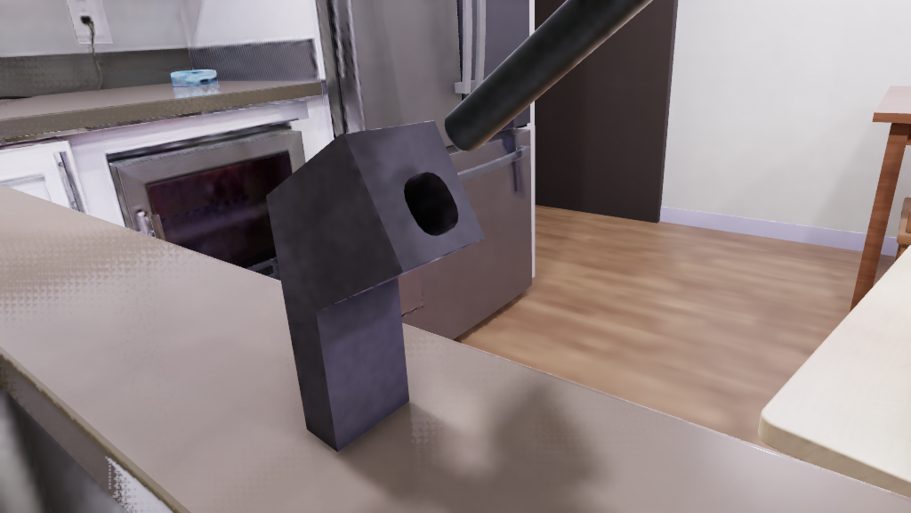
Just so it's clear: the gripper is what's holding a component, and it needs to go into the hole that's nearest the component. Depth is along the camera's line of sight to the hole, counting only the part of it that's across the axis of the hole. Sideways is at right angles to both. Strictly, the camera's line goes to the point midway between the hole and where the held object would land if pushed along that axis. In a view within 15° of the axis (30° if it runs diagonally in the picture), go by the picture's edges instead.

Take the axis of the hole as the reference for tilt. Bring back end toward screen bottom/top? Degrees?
Toward screen bottom, 7°
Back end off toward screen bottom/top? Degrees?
Toward screen top, 7°
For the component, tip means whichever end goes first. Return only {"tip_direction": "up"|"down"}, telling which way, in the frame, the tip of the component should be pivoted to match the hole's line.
{"tip_direction": "up"}
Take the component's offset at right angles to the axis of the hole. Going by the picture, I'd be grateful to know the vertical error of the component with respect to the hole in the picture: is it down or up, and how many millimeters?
Up, 8.3 mm
